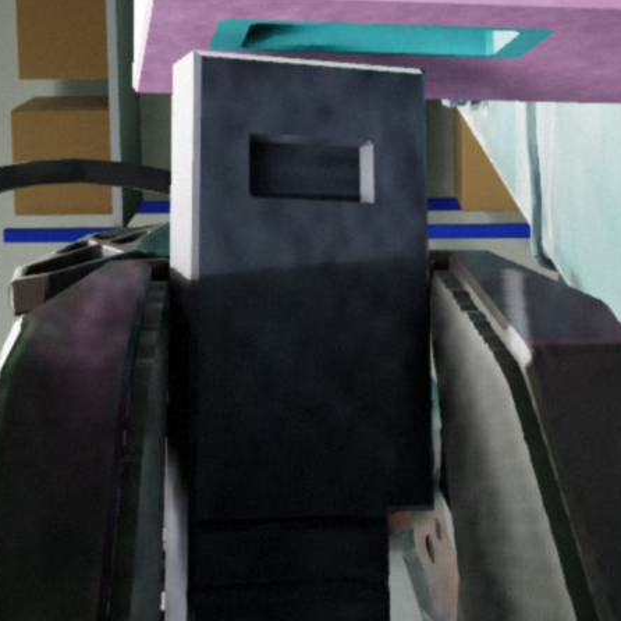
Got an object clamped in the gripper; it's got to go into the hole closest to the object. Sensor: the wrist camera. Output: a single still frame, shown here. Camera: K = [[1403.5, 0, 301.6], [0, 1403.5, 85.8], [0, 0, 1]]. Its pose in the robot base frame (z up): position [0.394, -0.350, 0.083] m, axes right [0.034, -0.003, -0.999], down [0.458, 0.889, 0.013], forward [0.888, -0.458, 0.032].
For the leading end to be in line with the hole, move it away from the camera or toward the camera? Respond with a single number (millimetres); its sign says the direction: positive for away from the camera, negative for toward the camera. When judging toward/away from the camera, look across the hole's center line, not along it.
0.7

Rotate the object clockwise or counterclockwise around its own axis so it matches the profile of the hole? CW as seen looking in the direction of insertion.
Counterclockwise

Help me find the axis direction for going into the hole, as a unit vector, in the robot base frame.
[-0.27, -0.96, 0.00]

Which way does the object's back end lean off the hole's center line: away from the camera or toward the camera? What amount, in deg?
0 deg

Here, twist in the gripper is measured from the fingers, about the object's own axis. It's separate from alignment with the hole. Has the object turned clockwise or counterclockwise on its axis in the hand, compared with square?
Clockwise

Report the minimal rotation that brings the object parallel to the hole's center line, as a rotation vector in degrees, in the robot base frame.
[0, 0, 0]

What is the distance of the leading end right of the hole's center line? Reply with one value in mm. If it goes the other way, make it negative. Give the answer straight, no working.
-6.1

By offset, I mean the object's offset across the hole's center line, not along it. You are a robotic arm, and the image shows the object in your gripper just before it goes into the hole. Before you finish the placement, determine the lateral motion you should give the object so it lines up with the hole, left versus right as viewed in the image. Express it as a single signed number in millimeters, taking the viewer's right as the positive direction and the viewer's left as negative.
+6.1 mm
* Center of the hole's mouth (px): (377, 40)
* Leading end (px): (299, 67)
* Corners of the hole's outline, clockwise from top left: (251, 23), (522, 31), (492, 55), (239, 48)
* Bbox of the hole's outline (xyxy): [239, 23, 522, 55]
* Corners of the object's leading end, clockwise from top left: (171, 66), (195, 48), (427, 68), (392, 83)
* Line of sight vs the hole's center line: 76 deg
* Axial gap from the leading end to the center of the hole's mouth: 2.3 mm
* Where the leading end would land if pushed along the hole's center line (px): (299, 39)
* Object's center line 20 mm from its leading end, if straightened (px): (301, 330)
